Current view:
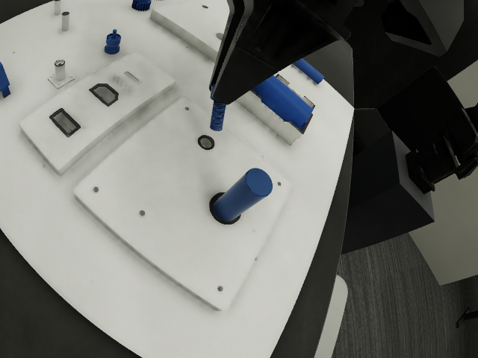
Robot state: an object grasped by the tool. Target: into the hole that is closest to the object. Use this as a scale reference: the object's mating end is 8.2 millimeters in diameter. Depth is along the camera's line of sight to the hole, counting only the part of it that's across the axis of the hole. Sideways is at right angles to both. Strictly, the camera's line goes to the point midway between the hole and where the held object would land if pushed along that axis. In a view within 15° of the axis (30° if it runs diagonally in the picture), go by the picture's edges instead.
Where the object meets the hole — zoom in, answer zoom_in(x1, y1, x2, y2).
zoom_in(150, 90, 250, 190)
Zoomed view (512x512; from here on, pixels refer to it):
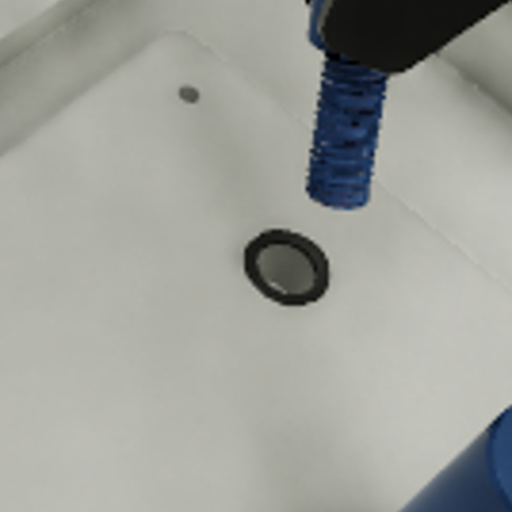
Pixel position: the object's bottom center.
[336, 196]
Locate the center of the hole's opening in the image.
[287, 267]
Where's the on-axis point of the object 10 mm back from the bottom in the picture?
[347, 124]
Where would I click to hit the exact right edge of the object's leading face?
[368, 203]
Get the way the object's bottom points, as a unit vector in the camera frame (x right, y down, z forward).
[-0.18, 0.79, 0.59]
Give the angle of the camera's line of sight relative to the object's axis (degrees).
65
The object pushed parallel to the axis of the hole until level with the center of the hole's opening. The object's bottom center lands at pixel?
[289, 271]
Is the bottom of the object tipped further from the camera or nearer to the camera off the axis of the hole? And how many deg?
19° nearer
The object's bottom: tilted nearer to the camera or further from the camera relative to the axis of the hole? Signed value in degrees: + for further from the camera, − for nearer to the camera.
-19
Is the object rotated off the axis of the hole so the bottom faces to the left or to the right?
right
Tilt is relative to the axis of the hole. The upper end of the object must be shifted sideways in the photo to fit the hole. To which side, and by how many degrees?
Right, 22°
